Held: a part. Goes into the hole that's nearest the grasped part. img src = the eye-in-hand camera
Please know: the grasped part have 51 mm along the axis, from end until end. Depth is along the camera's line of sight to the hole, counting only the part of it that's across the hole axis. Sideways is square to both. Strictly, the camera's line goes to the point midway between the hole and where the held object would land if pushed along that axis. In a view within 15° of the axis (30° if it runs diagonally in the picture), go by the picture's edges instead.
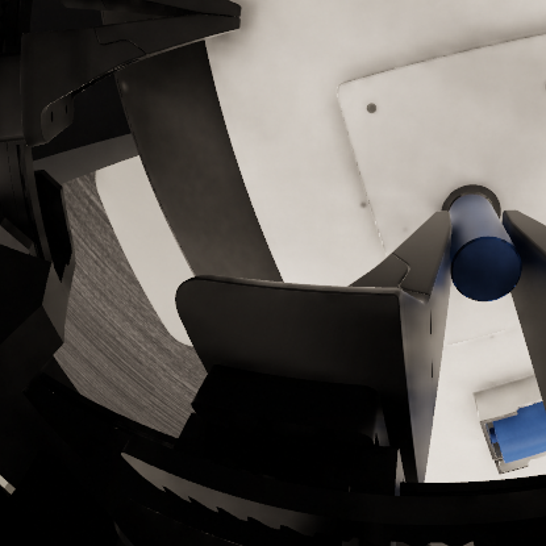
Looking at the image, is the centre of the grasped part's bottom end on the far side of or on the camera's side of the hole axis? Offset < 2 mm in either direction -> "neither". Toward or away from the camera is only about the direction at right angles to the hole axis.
neither

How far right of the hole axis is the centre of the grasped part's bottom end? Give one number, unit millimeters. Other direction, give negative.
-0.3

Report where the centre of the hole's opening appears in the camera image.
(471, 214)

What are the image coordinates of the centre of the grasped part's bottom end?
(471, 216)

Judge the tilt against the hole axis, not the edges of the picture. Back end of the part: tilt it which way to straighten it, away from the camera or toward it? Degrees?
Away from the camera, 8°

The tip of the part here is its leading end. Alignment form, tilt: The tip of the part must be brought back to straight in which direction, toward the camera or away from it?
The tip must be brought back 8° toward the camera.

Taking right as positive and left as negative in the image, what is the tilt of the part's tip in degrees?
2°

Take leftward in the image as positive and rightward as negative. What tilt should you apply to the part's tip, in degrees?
2°

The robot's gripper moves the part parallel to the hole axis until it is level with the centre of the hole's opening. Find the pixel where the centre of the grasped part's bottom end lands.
(470, 213)

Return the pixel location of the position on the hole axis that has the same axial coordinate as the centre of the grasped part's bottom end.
(472, 216)

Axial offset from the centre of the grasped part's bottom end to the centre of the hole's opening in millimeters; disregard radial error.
2.2 mm

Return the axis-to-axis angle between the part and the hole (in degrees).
8

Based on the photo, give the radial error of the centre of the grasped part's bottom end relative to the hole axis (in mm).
0.3
